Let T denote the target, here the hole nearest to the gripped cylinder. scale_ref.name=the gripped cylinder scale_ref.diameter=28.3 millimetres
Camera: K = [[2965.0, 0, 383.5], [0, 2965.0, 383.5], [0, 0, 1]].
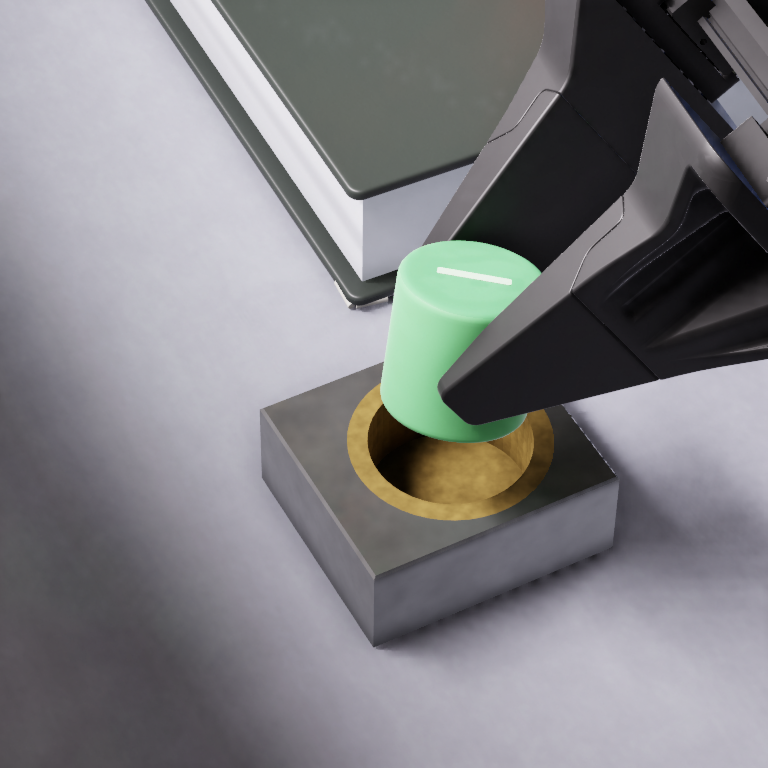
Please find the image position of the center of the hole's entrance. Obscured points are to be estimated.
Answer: [450, 440]
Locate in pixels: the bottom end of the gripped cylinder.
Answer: [453, 403]
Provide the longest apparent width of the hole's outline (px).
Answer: 166
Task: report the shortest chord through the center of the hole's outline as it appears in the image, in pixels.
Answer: 125
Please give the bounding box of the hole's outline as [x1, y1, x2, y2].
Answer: [367, 378, 533, 504]
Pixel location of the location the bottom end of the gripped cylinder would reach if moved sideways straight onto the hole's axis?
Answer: [453, 375]
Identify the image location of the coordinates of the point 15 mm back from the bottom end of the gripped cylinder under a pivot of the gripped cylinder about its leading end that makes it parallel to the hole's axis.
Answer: [455, 350]
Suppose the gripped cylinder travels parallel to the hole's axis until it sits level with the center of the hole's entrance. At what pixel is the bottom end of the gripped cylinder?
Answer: [450, 468]
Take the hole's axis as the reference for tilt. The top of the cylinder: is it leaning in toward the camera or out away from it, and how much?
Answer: Out away from the camera, 15.4 degrees
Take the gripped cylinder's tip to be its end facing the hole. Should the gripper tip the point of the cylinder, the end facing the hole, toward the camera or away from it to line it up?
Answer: Away from it
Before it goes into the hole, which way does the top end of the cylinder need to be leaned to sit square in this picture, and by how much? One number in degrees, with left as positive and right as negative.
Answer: 5.9°
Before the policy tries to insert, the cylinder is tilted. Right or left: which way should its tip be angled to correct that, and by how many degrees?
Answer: Right, 5.9 degrees
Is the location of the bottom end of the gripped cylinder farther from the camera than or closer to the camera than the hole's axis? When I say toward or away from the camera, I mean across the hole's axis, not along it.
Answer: Closer
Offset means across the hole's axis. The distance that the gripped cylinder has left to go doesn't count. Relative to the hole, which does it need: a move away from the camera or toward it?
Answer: away
